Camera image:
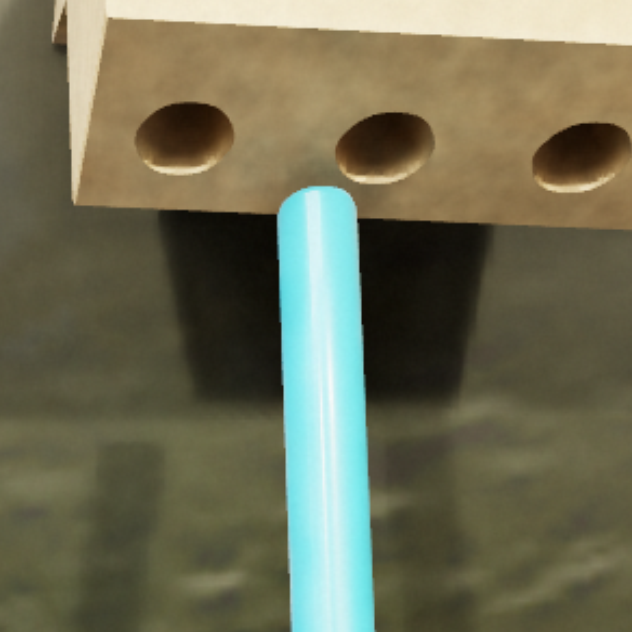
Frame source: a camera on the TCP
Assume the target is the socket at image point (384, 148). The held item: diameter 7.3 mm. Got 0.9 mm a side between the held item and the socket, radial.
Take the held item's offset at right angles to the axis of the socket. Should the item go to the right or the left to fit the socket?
It should go to the right.
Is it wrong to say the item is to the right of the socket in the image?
Yes
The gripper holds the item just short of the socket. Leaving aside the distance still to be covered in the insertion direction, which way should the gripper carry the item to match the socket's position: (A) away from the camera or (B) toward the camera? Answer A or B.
B
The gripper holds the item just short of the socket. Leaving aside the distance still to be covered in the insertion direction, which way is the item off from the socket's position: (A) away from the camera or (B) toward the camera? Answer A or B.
A
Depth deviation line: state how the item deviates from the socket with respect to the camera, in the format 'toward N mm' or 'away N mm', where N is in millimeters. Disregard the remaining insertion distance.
away 3.1 mm
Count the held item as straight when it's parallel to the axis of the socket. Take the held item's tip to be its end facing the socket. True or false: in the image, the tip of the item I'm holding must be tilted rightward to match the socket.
False
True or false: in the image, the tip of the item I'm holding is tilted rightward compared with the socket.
True
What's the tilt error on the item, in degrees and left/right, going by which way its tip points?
1.9° right
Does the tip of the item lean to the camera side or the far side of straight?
It leans to the camera side, by 5.8°.
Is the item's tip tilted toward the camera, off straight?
Yes.
